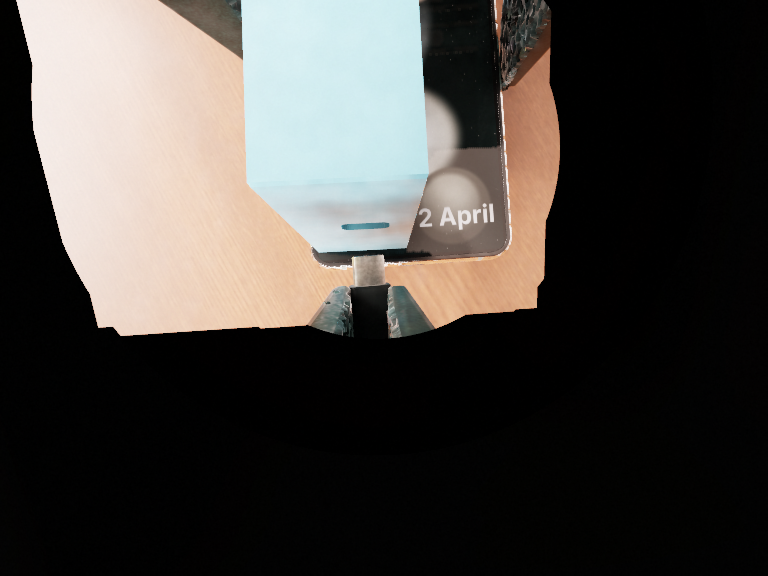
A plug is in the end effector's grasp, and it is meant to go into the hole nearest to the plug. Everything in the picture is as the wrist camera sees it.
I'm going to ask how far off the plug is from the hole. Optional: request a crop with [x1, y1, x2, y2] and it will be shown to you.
[290, 150, 490, 350]
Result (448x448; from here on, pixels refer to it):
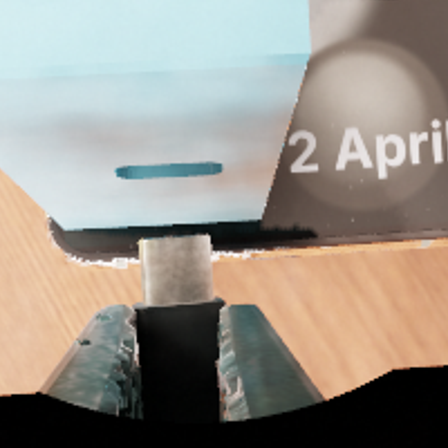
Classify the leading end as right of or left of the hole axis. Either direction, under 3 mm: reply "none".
none
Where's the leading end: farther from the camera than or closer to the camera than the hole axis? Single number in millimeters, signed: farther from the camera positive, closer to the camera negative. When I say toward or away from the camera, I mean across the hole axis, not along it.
-2.0
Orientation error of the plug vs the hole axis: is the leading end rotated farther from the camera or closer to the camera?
closer
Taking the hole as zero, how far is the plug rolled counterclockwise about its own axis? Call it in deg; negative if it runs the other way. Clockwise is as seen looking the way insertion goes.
-10.0
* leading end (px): (174, 236)
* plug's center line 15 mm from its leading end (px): (182, 366)
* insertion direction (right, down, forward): [-0.05, -1.00, 0.07]
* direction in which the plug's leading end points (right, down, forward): [-0.06, -0.99, -0.15]
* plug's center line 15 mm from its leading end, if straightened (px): (180, 369)
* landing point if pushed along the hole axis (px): (171, 167)
